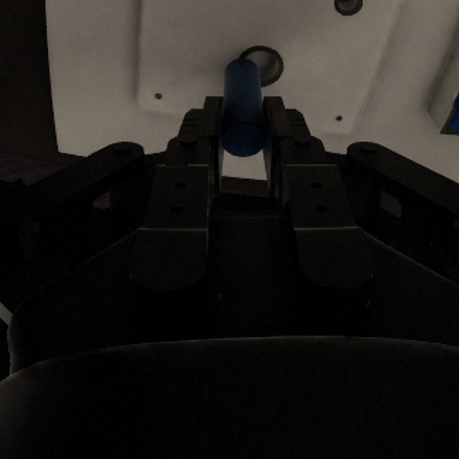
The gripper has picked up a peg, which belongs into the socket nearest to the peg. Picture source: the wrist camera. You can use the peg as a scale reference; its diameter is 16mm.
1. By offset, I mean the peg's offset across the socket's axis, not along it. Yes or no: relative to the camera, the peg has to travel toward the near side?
Yes
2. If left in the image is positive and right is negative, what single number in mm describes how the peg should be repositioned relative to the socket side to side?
-8.4 mm
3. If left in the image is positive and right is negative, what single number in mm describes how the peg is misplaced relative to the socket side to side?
+8.4 mm
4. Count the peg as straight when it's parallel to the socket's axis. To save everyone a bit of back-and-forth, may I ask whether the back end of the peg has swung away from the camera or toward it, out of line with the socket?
Toward
